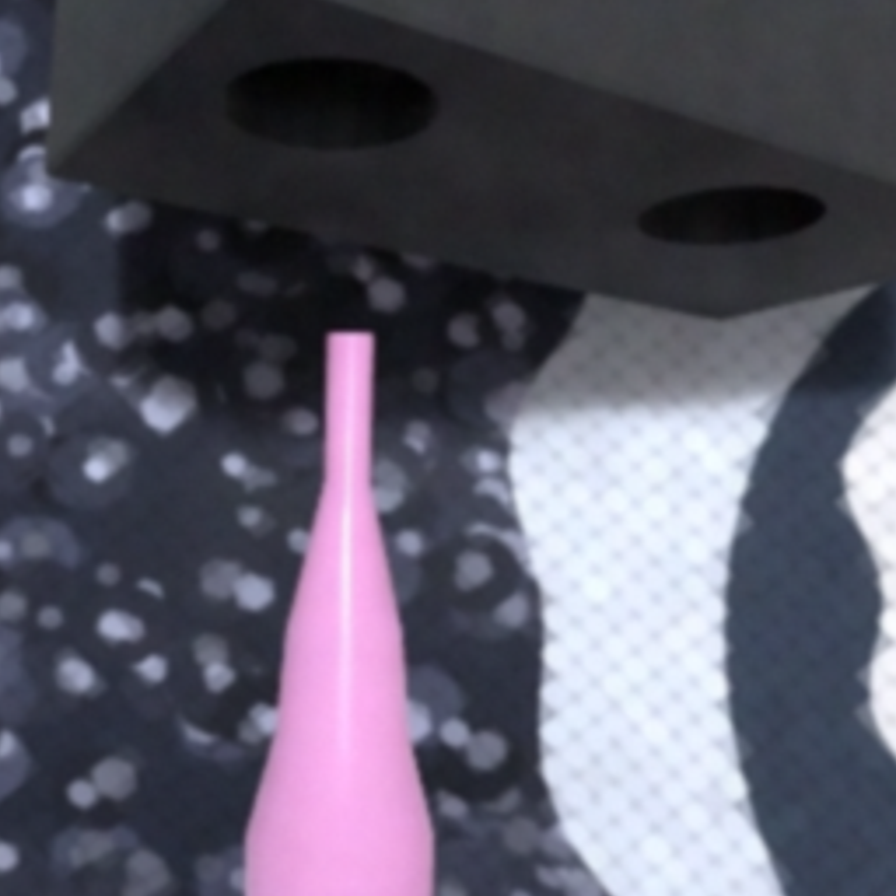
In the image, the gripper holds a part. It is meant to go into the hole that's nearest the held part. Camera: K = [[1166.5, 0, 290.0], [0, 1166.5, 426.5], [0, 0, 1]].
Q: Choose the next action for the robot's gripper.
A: Tilt the part's tail end 6° towards the camera, pivoting on its leading end. Shift the part 1.7 mm left and 3.1 mm towards the camera. Then guide it straight in.
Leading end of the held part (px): (350, 335)
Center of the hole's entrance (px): (329, 108)
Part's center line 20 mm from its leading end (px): (343, 665)
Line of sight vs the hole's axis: 66°
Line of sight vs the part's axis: 83°
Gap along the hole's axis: 13.3 mm
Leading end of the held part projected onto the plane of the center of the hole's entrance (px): (357, 129)
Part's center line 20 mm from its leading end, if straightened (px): (338, 668)
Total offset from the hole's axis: 3.5 mm
